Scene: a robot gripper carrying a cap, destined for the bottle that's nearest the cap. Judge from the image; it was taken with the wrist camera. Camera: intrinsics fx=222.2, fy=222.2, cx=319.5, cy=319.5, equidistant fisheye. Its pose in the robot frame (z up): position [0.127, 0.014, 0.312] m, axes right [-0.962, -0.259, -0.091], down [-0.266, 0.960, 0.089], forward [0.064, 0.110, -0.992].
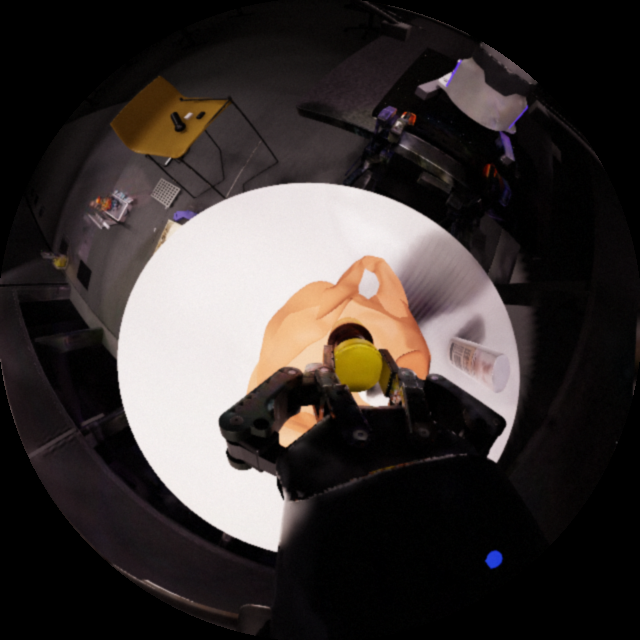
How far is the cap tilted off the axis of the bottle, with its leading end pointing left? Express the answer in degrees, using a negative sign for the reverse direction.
4

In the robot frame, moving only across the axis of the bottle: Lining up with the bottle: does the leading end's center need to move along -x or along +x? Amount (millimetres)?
+x, 0.7 mm

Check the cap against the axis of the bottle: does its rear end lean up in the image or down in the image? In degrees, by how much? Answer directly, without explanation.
Down, 10 deg

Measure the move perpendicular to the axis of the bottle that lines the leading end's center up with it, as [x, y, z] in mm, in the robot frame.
[0.7, 0.3, 0.0]

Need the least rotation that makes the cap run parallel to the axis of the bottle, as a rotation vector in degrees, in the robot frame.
[8, 7, 0]

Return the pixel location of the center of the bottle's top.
(351, 352)

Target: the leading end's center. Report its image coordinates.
(355, 362)

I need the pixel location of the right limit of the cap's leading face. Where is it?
(379, 361)

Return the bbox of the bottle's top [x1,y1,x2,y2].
[335, 335, 368, 368]

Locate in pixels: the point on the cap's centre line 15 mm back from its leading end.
(357, 371)

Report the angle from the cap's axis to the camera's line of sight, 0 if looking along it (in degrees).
27 deg

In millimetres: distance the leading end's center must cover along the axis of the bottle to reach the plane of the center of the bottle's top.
Can't tell exactly from nearly end-on: probably 18 to 40 mm. A side view would settle it.

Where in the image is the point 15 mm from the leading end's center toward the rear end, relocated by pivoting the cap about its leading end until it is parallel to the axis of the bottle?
(356, 368)

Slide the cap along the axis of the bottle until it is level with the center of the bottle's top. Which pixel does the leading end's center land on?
(352, 352)

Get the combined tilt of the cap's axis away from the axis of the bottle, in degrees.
11 deg
